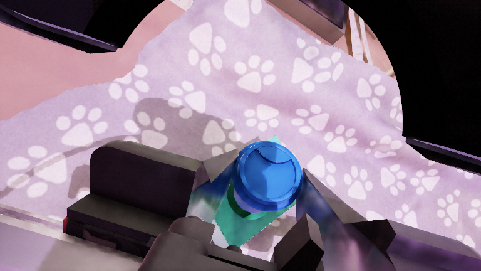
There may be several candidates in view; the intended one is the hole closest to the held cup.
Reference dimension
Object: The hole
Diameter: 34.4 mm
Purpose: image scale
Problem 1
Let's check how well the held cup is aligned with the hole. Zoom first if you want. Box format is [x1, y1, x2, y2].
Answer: [190, 141, 320, 271]
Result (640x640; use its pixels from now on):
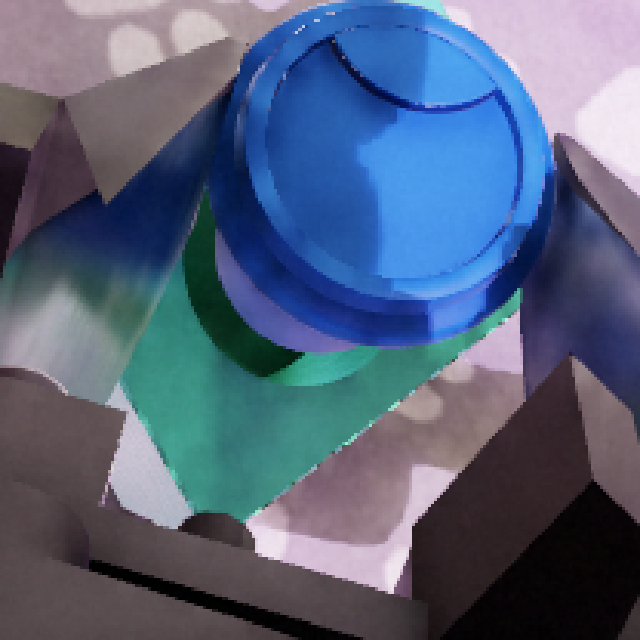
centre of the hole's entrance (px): [301, 254]
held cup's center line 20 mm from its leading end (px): [345, 211]
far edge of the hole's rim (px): [411, 235]
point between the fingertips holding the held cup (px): [383, 123]
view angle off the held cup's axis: 18.3°
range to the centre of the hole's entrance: 18.3 cm
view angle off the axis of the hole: 21.9°
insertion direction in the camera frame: [-0.33, 0.26, 0.91]
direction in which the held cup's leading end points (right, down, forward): [-0.15, 0.44, 0.88]
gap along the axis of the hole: 4.6 mm
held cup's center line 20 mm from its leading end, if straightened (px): [375, 241]
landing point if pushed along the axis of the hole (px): [300, 254]
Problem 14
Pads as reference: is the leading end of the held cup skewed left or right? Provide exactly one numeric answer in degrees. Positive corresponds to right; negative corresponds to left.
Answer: -2.1
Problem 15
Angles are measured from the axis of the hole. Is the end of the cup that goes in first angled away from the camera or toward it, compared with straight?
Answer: away
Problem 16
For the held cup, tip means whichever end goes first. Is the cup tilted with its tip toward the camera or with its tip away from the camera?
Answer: It's tilted 8.5° with its tip away from the camera.
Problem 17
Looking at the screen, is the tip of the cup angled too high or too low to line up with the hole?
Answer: Too low
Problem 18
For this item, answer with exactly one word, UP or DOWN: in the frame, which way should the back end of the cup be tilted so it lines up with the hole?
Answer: DOWN
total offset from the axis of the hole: 0.1 mm
